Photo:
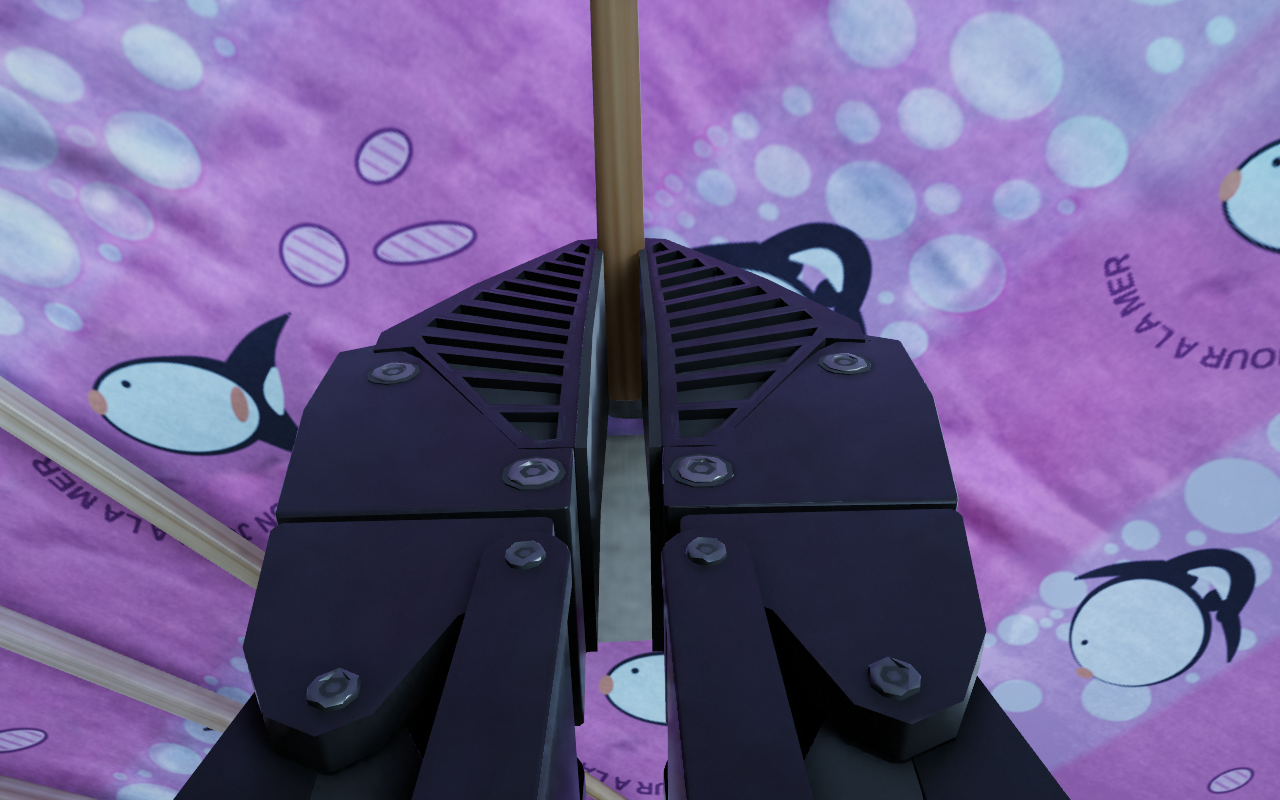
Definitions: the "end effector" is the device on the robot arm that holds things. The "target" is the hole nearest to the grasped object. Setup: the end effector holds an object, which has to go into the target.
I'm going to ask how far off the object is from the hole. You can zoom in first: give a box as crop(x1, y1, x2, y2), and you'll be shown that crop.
crop(490, 240, 740, 490)
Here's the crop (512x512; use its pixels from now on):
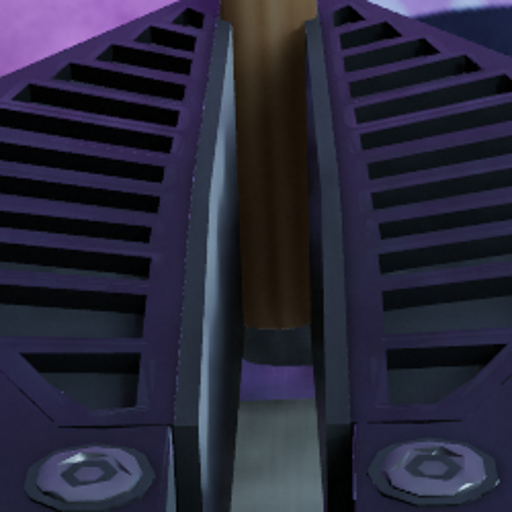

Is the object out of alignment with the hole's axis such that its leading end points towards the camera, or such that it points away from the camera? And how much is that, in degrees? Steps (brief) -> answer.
Leading end at [277, 321]
20 mm back along its center line: [270, 87]
If it were straight, that would be at [269, 88]
The difference has a component of 1.2 px away from the camera
At about 4.36 px/mm, that's 1.2 / 4.36 = 0.3 mm
Its rear end leans asin(0.3 / 20) = 1° that way, so its leading end points towards the camera
Final answer: Towards, 1°

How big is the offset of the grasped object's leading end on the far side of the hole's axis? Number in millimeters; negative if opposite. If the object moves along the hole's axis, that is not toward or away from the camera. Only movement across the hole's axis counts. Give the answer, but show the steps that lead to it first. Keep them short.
Leading end at [277, 321], hole at [298, 343]
Gap along the axis ≈ 3.0 mm
Pushed straight in, it lands at [278, 353]
Its miss has a component of 9.7 px towards the camera
Scale that way ≈ 5.62 px/mm
Offset = 9.7 / 5.62 = 1.7 mm
Final answer: -1.7

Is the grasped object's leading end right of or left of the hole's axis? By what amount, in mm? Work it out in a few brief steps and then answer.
Leading end at [277, 321], hole at [298, 343]
Gap along the axis ≈ 3.0 mm
Pushed straight in, it lands at [278, 353]
Its miss has a component of 20.8 px left
Scale that way ≈ 12.04 px/mm
Offset = 20.8 / 12.04 = 1.7 mm
Final answer: Left, 1.7 mm
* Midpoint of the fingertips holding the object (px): [273, 167]
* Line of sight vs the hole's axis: 62°
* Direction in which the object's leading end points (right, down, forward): [0.02, 0.90, 0.44]
